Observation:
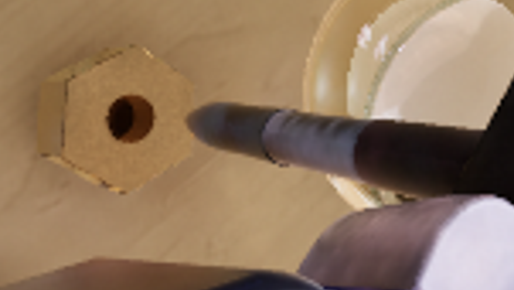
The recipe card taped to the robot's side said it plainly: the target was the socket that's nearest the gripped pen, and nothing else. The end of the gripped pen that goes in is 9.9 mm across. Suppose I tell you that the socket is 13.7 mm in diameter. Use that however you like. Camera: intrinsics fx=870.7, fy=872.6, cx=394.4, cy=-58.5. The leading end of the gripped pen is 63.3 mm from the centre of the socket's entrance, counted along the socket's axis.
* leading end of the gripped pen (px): (187, 119)
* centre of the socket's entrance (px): (131, 118)
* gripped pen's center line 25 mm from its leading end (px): (230, 127)
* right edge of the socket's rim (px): (155, 118)
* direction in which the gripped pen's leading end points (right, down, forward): [-0.54, 0.11, 0.83]
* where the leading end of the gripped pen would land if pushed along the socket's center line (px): (117, 115)
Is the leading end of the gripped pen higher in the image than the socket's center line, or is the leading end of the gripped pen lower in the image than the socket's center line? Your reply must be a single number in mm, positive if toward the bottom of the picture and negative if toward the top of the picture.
-0.8
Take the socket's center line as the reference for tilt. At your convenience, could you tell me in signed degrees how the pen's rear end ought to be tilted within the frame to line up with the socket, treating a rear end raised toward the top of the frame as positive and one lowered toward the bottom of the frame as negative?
+2°
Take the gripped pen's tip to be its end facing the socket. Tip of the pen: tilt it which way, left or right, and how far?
2° to the right
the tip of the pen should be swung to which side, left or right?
right
